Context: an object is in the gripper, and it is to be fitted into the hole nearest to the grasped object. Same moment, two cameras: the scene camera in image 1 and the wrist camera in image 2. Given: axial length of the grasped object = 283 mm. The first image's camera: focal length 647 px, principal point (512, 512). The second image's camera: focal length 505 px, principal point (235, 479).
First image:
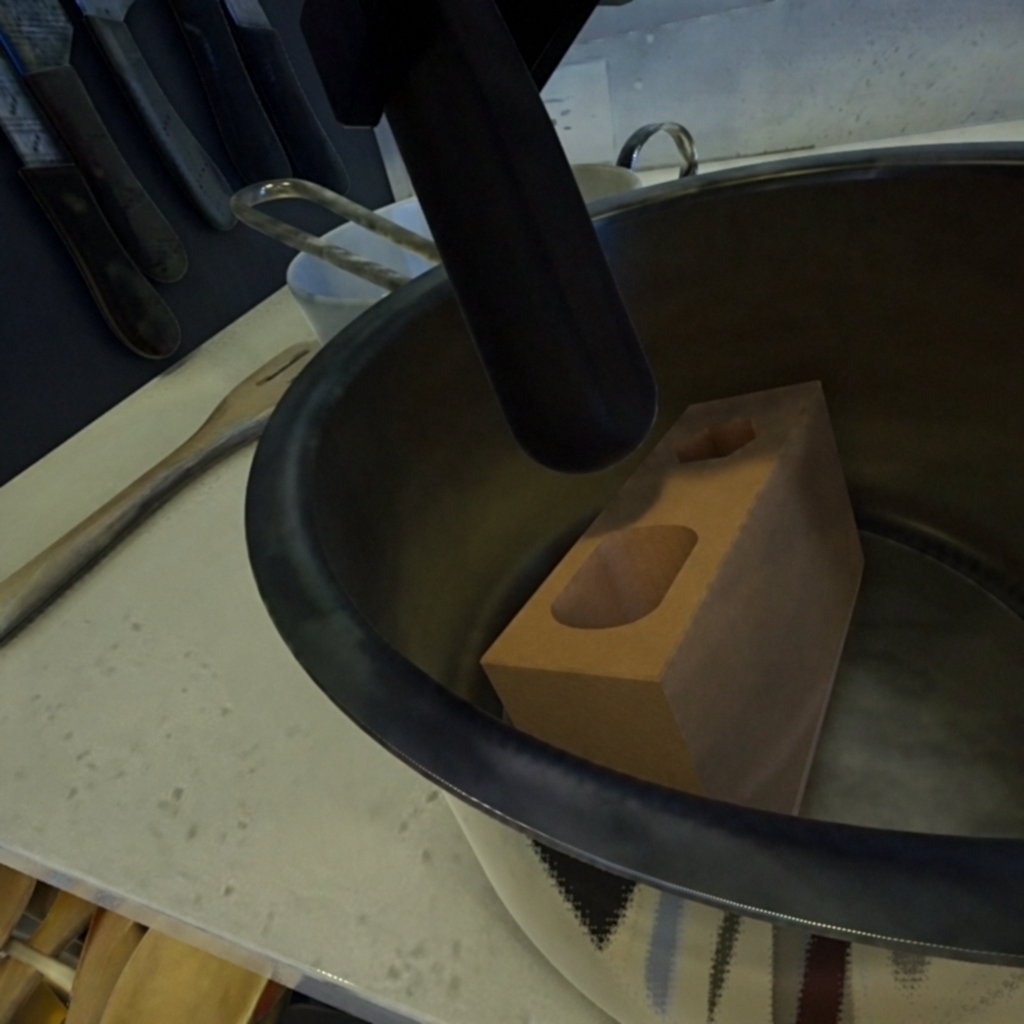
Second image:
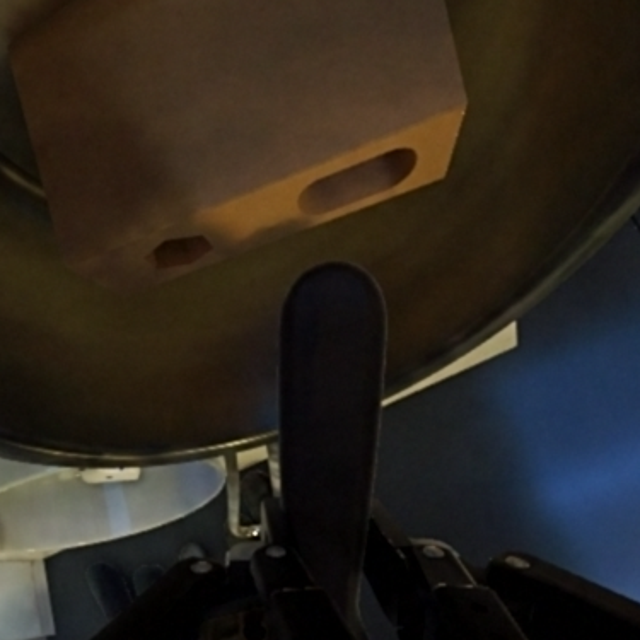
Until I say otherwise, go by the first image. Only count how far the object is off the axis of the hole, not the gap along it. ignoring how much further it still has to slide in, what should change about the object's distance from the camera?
make it closer
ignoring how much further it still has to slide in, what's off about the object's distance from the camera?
it's too far
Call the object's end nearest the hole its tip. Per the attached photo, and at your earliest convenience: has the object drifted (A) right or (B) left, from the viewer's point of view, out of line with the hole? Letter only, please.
A
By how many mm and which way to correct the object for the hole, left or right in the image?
4.4 mm left
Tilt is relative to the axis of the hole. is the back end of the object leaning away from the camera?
yes
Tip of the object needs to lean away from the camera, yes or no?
Yes
